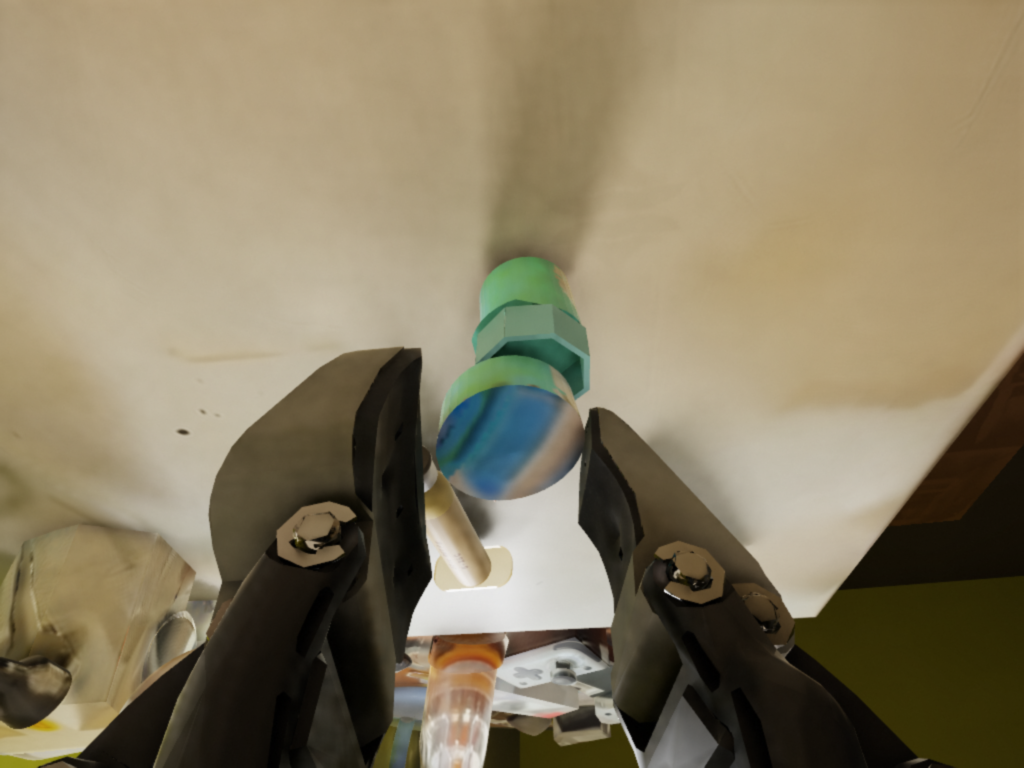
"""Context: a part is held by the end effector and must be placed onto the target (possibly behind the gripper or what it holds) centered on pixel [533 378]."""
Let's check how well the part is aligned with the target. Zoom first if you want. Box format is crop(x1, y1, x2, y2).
crop(370, 260, 630, 520)
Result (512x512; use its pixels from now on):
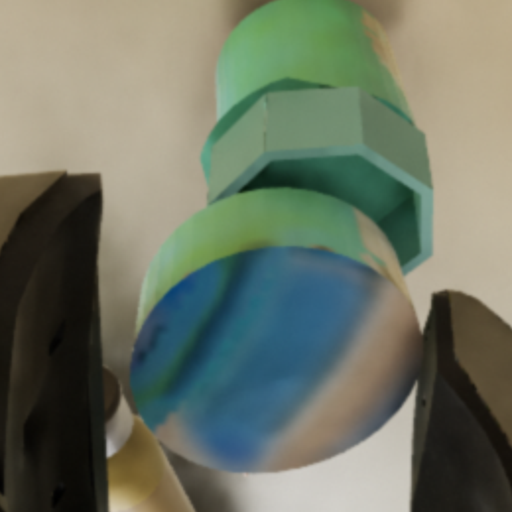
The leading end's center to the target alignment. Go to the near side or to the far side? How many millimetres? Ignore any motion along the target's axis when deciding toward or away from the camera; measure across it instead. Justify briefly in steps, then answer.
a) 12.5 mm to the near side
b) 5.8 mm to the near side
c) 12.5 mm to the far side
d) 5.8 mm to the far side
Leading end at x=269, y=304, target at x=322, y=233
Gap along the axis ≈ 6.1 mm
Pushed straight on, it lands at x=270, y=266
Its miss has a component of 32.4 px to the far side
Scale that way ≈ 5.63 px/mm
Offset = 32.4 / 5.63 = 5.8 mm
Answer: b
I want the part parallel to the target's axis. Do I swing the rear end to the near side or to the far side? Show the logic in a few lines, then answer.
Leading end at x=269, y=304
10 mm back along its center line: x=269, y=355
If it were straight, that would be at x=268, y=372
The difference has a component of 14.4 px to the near side
At about 5.38 px/mm, that's 14.4 / 5.38 = 2.7 mm
Its rear end leans asin(2.7 / 10) = 16° that way, so its leading end points to the far side
Answer: far side
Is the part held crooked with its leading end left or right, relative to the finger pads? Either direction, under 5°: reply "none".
none
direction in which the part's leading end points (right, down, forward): [-0.01, -0.52, 0.86]
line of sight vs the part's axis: 34°
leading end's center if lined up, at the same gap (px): x=323, y=271
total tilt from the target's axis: 16°
